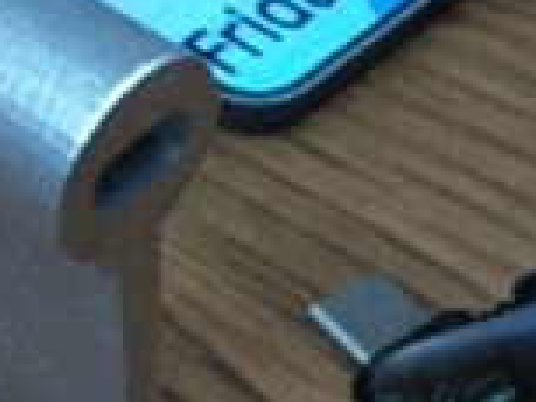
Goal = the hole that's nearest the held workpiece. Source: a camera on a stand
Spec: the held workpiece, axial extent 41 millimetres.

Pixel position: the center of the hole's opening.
[140, 163]
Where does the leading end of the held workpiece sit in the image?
[342, 295]
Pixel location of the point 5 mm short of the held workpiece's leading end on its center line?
[384, 333]
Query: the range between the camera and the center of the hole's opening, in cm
14.2 cm
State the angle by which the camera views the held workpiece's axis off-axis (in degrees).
64.0°
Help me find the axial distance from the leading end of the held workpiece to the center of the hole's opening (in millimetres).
22.8 mm
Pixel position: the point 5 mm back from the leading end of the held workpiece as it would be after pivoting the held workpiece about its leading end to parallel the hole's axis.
[393, 327]
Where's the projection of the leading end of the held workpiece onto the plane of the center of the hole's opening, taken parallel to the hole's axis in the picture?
[138, 164]
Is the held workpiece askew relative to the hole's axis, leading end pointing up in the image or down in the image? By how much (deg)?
Up, 8.5°
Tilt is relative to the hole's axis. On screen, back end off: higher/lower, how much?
Lower, 8.5°
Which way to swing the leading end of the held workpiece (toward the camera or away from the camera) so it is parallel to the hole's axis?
Toward
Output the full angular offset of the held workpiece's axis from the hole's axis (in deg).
10.7°
